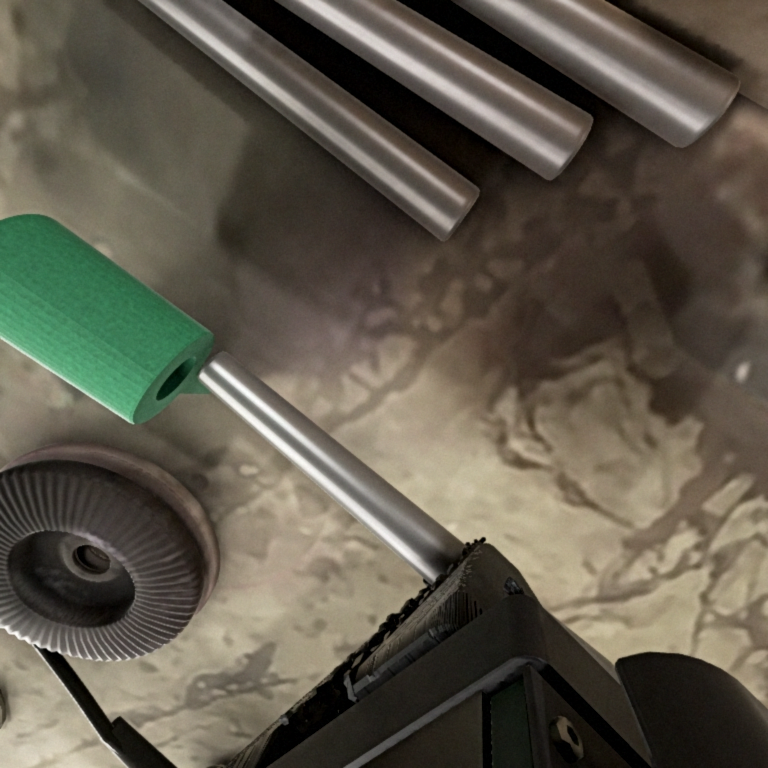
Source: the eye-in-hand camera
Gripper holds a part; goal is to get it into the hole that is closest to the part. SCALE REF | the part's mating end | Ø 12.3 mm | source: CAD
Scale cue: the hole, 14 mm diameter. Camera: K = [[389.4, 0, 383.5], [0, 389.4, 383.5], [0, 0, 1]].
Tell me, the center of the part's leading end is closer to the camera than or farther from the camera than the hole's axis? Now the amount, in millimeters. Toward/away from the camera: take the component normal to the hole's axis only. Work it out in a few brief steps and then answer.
Leading end at (210, 364), hole at (176, 378)
Gap along the axis ≈ 3.3 mm
Pushed straight in, it lands at (199, 356)
Its miss has a component of 3.3 px farther from the camera
Scale that way ≈ 0.94 px/mm
Offset = 3.3 / 0.94 = 3.5 mm
Answer: farther, 3.5 mm
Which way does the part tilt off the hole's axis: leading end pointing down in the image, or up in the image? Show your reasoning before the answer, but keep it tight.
Leading end at (210, 364)
50 mm back along its center line: (349, 481)
If it were straight, that would be at (357, 468)
The difference has a component of 15.2 px down in the image
At about 3.57 px/mm, that's 15.2 / 3.57 = 4.3 mm
Its rear end leans asin(4.3 / 50) = 5° that way, so its leading end points up in the image
Answer: up
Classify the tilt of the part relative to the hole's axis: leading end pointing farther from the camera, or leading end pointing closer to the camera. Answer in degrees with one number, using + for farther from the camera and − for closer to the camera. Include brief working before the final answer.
If it were straight, the part would be seen about 79° from end-on
It's seen about 77° from end-on
Its rear end leans 79 - 77 = 2° closer to the camera, so its leading end points farther from the camera
Answer: 2
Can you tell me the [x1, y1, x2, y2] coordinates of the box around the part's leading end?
[195, 349, 224, 378]
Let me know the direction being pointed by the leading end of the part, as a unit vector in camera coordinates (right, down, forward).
[-0.74, -0.66, -0.11]
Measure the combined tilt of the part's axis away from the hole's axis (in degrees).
5 deg
